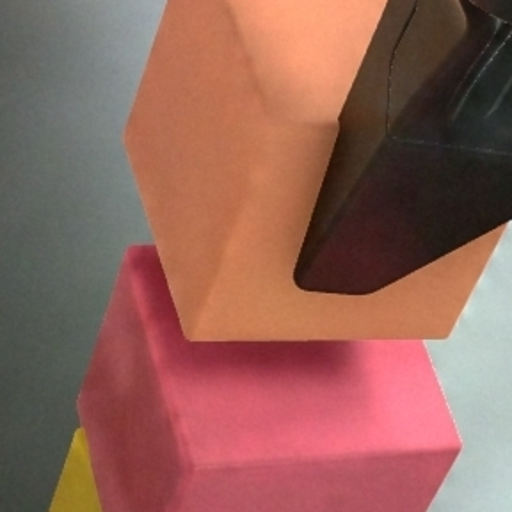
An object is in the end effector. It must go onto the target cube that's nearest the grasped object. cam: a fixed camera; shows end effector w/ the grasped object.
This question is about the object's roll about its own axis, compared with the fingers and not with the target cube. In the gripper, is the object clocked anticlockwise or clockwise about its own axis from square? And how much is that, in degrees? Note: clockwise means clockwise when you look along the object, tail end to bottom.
0 degrees
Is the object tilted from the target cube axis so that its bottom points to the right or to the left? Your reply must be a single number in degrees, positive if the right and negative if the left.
-1
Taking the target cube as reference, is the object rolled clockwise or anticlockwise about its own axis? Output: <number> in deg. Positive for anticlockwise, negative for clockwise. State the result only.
-1
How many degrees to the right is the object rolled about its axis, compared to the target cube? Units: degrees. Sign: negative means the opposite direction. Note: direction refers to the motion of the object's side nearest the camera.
-1
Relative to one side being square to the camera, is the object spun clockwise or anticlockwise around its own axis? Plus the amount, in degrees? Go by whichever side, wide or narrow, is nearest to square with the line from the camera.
anticlockwise, 31 degrees
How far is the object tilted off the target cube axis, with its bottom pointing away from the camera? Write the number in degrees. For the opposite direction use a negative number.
-4
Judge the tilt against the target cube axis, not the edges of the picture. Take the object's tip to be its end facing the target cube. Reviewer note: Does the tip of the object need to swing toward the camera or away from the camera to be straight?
The tip needs to swing 4° away from the camera.
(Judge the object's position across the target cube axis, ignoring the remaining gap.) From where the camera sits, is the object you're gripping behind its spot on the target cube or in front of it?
Behind
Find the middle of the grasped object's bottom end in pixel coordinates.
(281, 238)
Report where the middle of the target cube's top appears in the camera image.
(293, 343)
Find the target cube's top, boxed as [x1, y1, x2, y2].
[123, 233, 469, 468]
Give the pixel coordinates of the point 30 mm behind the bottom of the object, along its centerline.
(357, 56)
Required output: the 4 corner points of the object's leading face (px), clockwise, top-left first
(119, 137), (366, 146), (449, 342), (184, 344)
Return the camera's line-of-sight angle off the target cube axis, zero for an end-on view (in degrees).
42 degrees
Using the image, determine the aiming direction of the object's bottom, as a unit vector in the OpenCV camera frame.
[-0.30, 0.68, 0.67]
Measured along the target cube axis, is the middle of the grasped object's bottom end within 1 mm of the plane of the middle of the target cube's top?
no
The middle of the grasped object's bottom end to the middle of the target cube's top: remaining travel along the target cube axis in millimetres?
9.0 mm
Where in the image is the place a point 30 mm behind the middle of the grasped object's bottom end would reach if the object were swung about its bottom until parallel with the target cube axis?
(350, 67)
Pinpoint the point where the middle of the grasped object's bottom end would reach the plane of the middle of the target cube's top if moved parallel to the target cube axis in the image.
(263, 284)
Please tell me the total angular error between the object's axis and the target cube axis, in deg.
4 degrees
